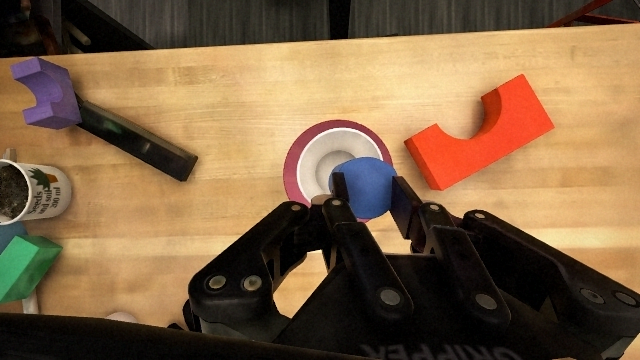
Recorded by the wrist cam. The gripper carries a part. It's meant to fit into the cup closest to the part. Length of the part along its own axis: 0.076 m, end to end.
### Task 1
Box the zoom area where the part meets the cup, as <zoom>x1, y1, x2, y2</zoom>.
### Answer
<zoom>260, 80, 460, 280</zoom>
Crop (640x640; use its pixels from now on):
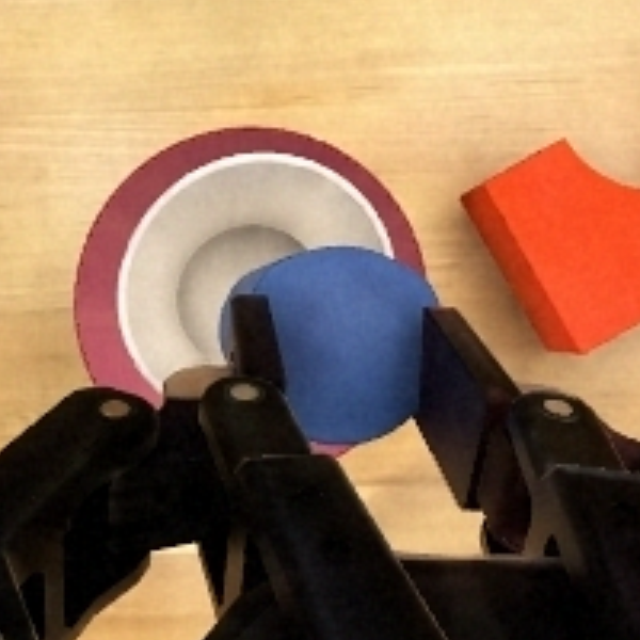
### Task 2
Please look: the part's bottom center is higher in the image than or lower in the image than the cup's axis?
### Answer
Lower
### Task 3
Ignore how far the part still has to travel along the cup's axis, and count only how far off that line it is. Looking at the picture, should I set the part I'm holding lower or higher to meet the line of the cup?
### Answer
higher
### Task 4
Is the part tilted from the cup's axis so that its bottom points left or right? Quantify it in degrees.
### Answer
5 deg left
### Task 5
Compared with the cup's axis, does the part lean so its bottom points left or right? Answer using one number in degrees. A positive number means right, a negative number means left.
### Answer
-5
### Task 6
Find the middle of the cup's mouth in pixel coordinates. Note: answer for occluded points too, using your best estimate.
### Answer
(255,290)
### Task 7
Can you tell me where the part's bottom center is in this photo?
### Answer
(290,329)
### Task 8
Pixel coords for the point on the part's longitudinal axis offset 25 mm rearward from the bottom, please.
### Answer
(305,333)
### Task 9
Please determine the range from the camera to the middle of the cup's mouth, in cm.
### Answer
24.4 cm
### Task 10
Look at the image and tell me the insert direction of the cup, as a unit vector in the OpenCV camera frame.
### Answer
[0.05, 0.00, 1.00]
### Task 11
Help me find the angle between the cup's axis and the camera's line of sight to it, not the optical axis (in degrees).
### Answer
3
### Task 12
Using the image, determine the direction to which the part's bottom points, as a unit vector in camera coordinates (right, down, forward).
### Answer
[-0.04, -0.03, 1.00]
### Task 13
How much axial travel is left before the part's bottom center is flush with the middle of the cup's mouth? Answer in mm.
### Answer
Unclear from nearly end-on: probably 0 to 15 mm. A side view would settle it.
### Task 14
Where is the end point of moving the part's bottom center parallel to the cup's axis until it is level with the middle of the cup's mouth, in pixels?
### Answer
(289,329)
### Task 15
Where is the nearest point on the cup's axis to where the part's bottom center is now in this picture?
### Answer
(255,289)
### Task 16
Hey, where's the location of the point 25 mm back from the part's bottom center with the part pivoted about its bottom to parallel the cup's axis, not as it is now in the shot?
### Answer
(296,330)
